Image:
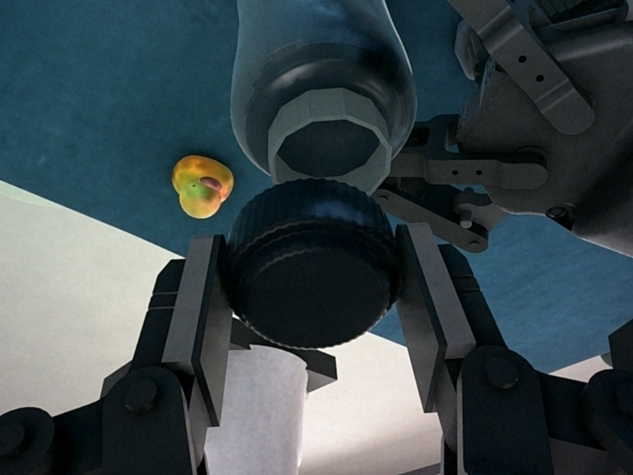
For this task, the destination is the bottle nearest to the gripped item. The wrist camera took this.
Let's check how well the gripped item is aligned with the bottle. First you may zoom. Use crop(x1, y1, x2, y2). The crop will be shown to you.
crop(190, 30, 500, 340)
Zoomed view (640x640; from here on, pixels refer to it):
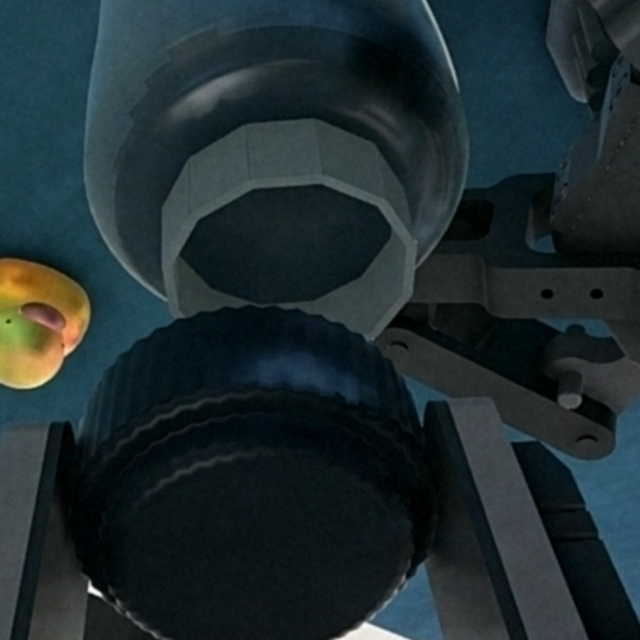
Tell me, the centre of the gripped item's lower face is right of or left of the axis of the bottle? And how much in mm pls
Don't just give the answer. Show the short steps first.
Leading end at (249, 446), bottle at (289, 280)
Gap along the axis ≈ 27.4 mm
Pushed straight on, it lands at (239, 291)
Its miss has a component of 51.0 px left
Scale that way ≈ 7.14 px/mm
Offset = 51.0 / 7.14 = 7.1 mm
Final answer: Left, 7.1 mm
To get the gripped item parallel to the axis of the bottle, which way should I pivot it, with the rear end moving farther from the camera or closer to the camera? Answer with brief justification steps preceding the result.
Leading end at (249, 446)
20 mm back along its center line: (256, 566)
If it were straight, that would be at (259, 589)
The difference has a component of 19.3 px closer to the camera
At about 4.66 px/mm, that's 19.3 / 4.66 = 4.1 mm
Its rear end leans asin(4.1 / 20) = 12° that way, so its leading end points farther from the camera
Final answer: Farther
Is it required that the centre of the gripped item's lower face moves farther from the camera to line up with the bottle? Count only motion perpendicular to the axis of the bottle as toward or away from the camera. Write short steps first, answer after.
Leading end at (249, 446), bottle at (289, 280)
Gap along the axis ≈ 27.4 mm
Pushed straight on, it lands at (239, 291)
Its miss has a component of 6.7 px farther from the camera
Scale that way ≈ 5.27 px/mm
Offset = 6.7 / 5.27 = 1.3 mm
Final answer: No
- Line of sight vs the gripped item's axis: 40°
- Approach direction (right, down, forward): [-0.06, -0.78, 0.62]
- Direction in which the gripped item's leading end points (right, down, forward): [-0.05, -0.63, 0.77]
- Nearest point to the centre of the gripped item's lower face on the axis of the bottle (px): (306, 434)
